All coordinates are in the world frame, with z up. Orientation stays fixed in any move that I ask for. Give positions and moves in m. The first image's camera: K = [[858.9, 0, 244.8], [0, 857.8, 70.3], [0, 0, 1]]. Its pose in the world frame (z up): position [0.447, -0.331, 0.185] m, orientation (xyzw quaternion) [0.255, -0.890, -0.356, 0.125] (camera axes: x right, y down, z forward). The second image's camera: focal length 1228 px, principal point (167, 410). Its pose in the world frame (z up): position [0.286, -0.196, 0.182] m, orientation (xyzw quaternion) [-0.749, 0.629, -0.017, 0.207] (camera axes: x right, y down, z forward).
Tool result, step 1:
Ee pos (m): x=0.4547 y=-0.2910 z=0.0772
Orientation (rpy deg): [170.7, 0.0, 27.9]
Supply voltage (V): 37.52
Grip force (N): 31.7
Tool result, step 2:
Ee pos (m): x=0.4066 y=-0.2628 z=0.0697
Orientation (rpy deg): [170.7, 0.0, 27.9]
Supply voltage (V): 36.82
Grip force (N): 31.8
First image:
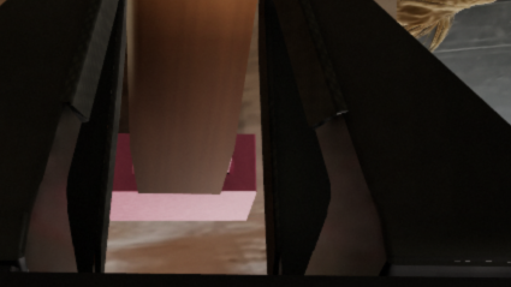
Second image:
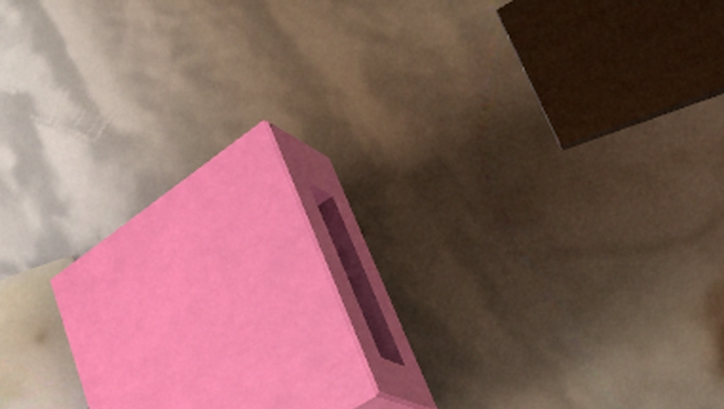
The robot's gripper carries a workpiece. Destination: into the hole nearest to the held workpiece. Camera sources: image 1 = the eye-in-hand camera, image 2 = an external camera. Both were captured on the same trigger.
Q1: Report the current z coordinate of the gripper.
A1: 0.0697

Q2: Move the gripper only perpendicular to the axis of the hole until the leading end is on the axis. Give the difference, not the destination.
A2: x=0.0027 y=-0.0061 z=-0.0140

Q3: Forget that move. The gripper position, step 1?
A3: x=0.4547 y=-0.2910 z=0.0772
